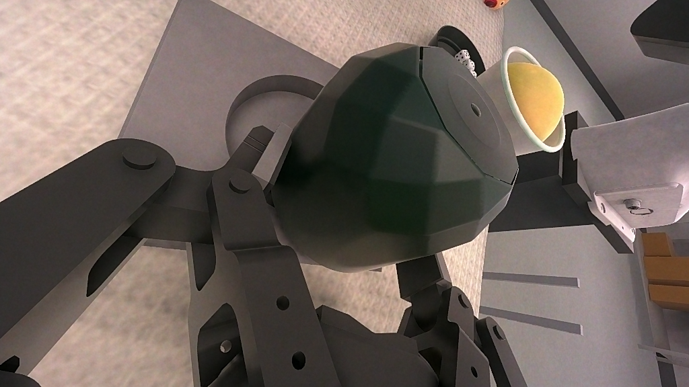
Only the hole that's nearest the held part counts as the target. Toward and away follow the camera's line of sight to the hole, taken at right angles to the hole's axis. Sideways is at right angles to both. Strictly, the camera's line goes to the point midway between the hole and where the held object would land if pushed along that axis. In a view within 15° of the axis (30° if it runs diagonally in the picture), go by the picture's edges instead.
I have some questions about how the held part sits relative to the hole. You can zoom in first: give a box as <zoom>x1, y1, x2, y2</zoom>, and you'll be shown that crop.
<zoom>160, 0, 540, 380</zoom>
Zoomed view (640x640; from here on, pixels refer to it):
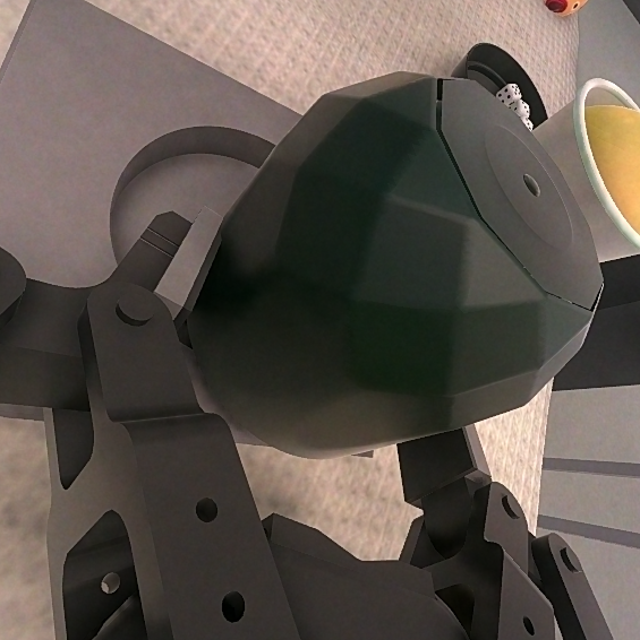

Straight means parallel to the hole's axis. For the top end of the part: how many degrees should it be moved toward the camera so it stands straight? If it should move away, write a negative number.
+10°

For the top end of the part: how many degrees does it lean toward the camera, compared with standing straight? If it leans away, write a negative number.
-10°

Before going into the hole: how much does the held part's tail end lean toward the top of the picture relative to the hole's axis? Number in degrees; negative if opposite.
4

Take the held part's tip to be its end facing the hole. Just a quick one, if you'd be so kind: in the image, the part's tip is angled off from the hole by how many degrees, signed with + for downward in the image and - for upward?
+4°
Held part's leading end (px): [313, 324]
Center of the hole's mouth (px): [248, 240]
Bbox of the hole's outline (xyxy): [109, 126, 350, 363]
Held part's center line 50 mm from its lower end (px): [451, 234]
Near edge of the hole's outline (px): [140, 306]
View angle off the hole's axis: 32°
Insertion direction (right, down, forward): [-0.49, 0.21, 0.85]
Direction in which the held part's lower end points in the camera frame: [-0.55, 0.36, 0.75]
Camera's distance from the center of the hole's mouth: 13.0 cm
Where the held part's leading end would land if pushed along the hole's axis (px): [298, 331]
